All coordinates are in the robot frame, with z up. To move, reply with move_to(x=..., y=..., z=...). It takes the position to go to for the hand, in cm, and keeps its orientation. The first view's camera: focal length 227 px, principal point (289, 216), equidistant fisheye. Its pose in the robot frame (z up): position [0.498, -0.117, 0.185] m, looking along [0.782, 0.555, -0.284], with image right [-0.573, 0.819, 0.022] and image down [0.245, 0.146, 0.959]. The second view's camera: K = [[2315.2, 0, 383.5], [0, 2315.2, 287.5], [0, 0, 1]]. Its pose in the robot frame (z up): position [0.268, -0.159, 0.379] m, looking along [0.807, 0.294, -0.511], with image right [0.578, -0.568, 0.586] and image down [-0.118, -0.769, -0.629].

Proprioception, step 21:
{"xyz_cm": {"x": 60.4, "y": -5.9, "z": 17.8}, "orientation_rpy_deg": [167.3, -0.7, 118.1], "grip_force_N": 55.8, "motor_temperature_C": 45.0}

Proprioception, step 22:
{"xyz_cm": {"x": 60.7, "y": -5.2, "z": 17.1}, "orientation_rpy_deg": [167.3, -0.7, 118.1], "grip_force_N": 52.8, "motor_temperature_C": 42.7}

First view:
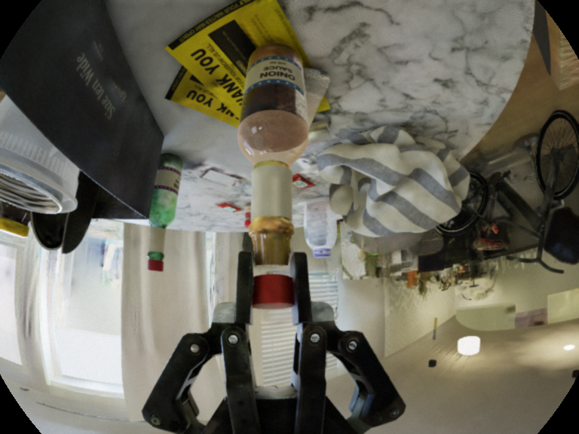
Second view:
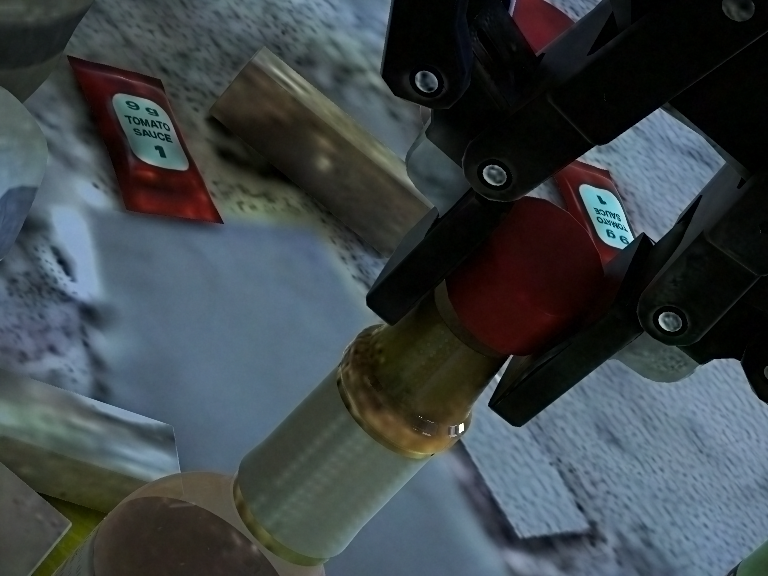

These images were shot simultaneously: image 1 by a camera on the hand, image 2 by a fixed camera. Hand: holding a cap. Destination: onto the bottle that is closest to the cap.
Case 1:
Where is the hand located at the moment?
{"x": 60.7, "y": -5.2, "z": 17.1}
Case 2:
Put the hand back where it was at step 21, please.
move_to(x=60.4, y=-5.9, z=17.8)
